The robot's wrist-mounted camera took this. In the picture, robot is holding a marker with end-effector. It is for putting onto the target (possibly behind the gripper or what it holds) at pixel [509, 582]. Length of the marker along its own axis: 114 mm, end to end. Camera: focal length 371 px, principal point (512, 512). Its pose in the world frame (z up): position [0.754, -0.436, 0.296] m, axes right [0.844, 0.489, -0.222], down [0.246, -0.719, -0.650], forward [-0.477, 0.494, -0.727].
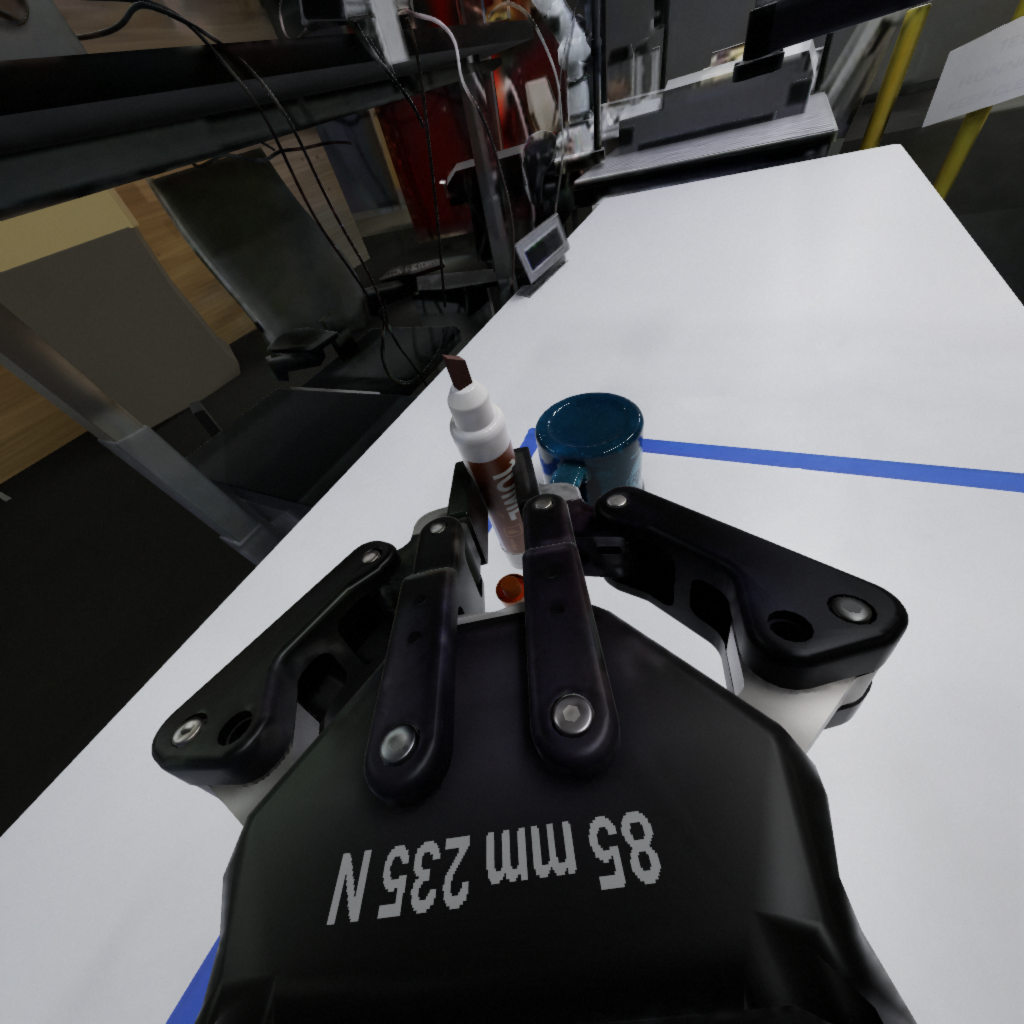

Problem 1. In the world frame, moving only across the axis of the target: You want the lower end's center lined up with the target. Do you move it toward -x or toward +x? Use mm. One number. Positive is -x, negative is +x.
10.5
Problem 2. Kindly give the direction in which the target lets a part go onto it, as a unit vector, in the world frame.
[0.00, 0.00, -1.00]
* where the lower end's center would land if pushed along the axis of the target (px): (532, 578)
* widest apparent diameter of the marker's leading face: 36 px
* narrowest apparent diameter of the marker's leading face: 31 px
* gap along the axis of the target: 24.0 mm
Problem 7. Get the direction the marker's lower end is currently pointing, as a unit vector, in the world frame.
[-0.10, 0.11, -0.99]
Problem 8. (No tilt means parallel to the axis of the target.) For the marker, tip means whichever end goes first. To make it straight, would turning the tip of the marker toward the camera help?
Yes
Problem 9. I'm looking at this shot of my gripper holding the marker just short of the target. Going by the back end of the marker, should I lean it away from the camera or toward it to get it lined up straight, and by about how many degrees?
Away from the camera, 9°
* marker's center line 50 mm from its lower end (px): (503, 496)
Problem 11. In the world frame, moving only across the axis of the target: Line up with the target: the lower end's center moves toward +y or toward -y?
-y
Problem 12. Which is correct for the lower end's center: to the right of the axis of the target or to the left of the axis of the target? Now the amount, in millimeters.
right, 12.6 mm
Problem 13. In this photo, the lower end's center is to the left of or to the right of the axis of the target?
right
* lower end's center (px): (523, 553)
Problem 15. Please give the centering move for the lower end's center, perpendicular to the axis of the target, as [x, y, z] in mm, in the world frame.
[-10.5, -7.5, 0.0]
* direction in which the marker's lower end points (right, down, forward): [0.19, 0.54, 0.82]
